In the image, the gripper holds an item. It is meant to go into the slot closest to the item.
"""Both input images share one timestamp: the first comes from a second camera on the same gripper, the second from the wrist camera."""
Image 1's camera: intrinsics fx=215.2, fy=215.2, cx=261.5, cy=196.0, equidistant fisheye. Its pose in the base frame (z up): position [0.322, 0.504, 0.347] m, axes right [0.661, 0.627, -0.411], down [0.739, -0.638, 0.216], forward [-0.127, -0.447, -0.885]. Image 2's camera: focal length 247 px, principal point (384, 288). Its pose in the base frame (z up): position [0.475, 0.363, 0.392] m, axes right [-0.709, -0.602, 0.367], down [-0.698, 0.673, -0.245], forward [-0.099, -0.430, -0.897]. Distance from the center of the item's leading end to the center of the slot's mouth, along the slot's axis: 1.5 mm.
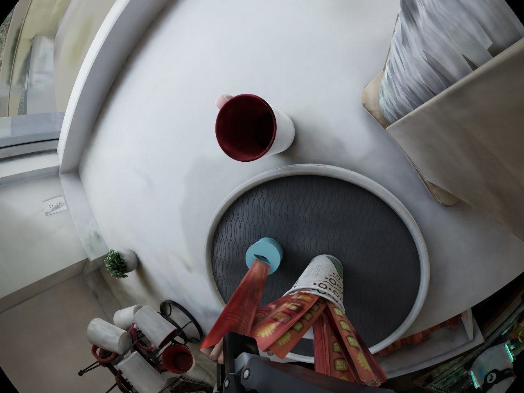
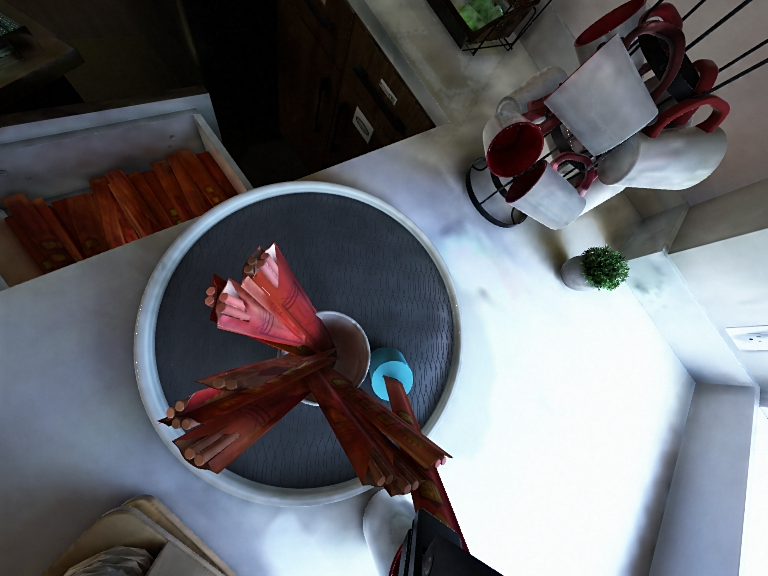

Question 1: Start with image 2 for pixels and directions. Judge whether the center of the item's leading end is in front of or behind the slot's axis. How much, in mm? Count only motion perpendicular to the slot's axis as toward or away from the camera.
5 mm in front
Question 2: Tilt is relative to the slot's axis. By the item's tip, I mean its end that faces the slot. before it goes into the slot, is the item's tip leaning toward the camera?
no
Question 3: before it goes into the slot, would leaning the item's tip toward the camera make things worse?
no
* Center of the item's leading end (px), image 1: (263, 262)
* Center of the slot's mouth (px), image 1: (262, 259)
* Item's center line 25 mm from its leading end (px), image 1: (261, 266)
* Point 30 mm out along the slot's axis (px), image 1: (259, 262)
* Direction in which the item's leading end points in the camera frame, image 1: [0.12, 0.03, 0.99]
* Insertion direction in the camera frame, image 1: [0.15, 0.11, 0.98]
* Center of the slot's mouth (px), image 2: (392, 380)
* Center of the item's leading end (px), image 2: (391, 378)
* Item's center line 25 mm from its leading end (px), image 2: (394, 386)
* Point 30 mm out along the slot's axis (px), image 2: (396, 393)
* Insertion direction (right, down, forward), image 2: [-0.12, -0.09, 0.99]
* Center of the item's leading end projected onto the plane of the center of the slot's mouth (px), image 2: (391, 377)
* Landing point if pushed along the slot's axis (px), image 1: (263, 261)
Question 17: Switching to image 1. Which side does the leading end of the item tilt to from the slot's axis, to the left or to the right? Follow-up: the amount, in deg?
1° left
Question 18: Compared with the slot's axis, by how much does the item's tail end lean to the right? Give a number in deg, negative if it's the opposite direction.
+1
